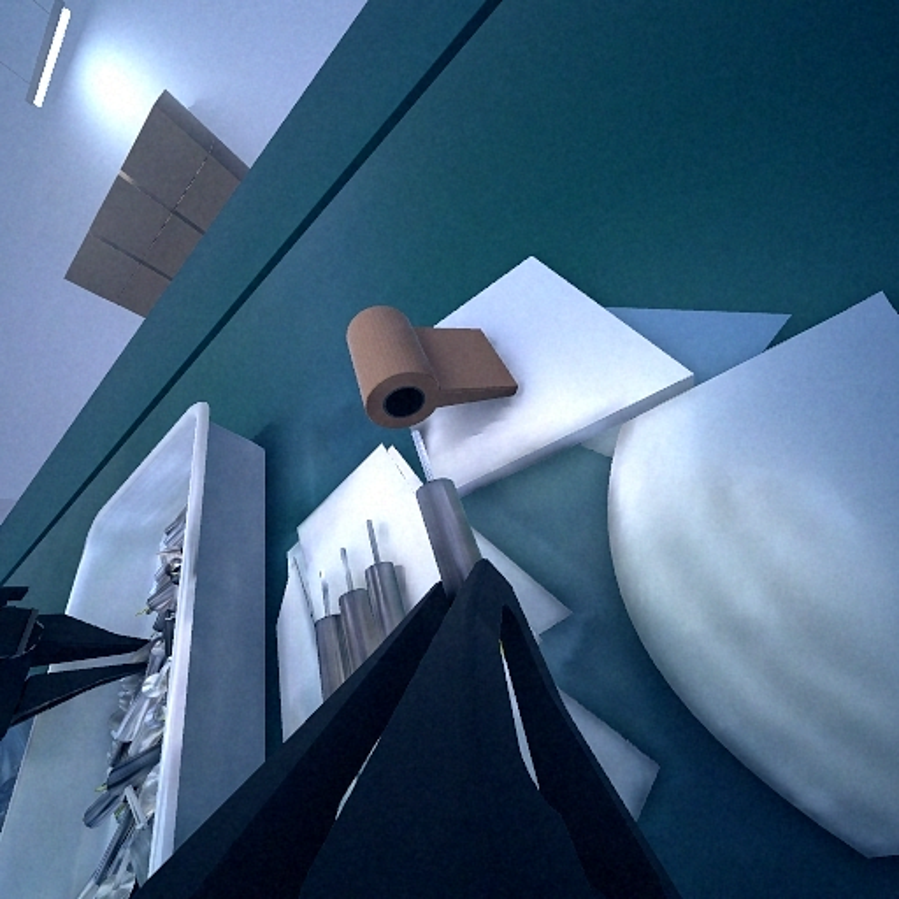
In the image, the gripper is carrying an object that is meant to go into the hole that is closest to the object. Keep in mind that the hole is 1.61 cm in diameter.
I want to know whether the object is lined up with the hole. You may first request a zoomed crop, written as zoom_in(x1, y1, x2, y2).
zoom_in(310, 300, 540, 530)
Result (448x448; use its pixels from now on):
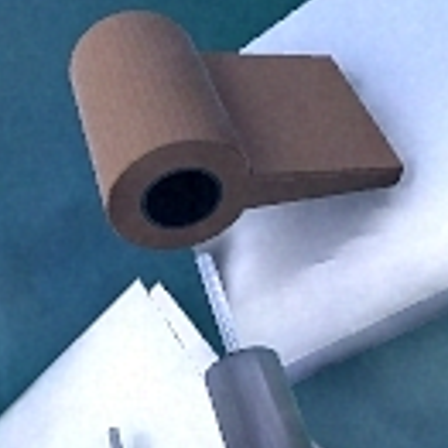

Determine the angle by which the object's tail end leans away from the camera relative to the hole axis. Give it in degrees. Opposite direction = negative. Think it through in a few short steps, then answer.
If it were straight, the object would be seen about 52° from end-on
It's seen about 54° from end-on
Its tail end leans 54 - 52 = 2° away from the camera, so its leading end points toward the camera
=> 2

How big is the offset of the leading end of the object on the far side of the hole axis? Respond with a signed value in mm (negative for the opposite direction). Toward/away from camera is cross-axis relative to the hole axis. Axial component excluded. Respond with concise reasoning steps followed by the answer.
Leading end at (203, 257), hole at (182, 199)
Gap along the axis ≈ 15.2 mm
Pushed straight in, it lands at (185, 206)
Its miss has a component of 6.9 px away from the camera
Scale that way ≈ 3.18 px/mm
Offset = 6.9 / 3.18 = 2.2 mm
=> 2.2

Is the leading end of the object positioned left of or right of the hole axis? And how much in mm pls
0.0 mm

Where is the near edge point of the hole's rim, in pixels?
(173, 173)

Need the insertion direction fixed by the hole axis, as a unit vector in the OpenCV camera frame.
[-0.33, -0.77, 0.55]

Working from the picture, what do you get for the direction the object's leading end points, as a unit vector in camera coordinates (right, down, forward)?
[-0.32, -0.79, 0.52]

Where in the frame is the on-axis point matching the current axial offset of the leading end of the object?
(201, 251)
